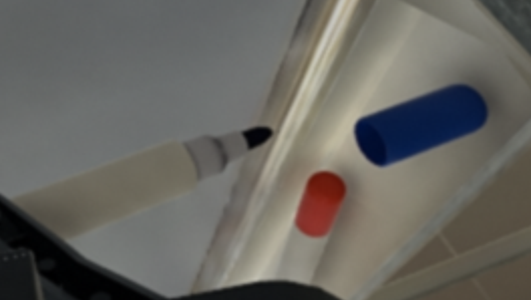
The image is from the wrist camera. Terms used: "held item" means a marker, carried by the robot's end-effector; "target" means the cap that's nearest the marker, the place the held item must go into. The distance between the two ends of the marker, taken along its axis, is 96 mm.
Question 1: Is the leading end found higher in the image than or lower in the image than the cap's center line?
Higher
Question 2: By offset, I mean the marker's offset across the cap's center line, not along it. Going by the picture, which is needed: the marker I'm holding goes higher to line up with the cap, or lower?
lower
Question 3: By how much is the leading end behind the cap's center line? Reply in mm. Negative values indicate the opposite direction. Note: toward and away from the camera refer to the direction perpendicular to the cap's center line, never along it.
-3
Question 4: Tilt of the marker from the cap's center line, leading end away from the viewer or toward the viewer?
Away
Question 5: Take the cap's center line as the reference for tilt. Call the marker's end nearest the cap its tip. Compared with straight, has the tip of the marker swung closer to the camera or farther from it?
farther
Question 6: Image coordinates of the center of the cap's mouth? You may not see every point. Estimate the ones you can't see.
(370, 143)
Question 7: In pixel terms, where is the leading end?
(271, 130)
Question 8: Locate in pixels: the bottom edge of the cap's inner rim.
(381, 163)
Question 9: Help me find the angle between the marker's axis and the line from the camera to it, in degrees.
61°
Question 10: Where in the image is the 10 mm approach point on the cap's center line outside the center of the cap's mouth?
(326, 161)
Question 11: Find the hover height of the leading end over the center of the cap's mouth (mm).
19 mm
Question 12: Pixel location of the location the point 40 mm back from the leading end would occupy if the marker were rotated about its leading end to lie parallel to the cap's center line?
(87, 205)
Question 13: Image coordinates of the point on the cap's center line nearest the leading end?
(287, 177)
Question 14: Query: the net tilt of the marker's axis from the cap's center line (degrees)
6°
